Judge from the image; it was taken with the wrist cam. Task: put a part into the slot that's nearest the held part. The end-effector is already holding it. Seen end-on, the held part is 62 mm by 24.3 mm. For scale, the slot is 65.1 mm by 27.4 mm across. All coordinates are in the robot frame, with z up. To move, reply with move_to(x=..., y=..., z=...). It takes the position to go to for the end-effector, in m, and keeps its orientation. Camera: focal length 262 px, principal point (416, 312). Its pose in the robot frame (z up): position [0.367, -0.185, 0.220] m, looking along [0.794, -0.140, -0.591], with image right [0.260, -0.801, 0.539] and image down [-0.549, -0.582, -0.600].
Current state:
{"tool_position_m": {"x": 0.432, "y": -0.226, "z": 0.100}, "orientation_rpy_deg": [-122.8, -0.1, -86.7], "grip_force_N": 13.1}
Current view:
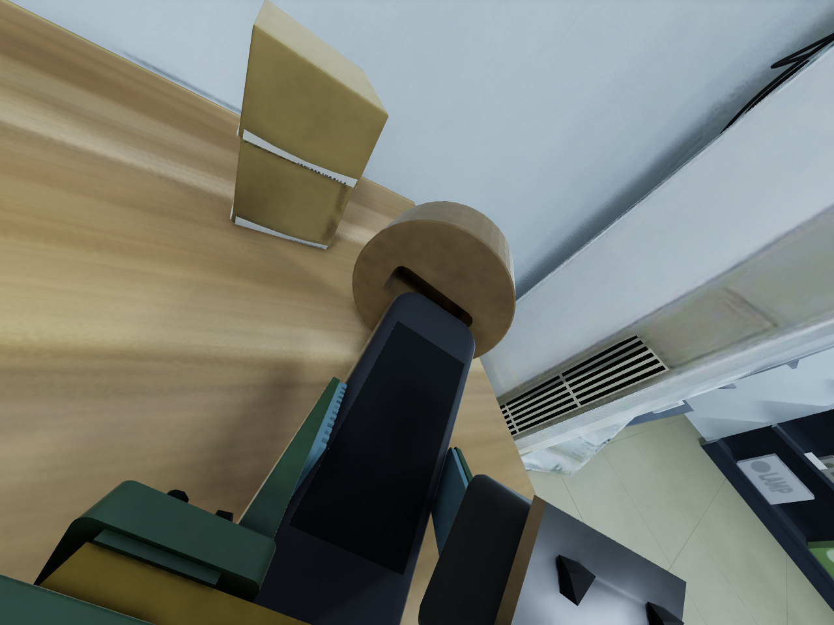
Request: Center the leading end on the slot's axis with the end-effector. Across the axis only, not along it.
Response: move_to(x=0.432, y=-0.218, z=0.099)

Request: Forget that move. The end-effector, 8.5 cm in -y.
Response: move_to(x=0.432, y=-0.311, z=0.100)
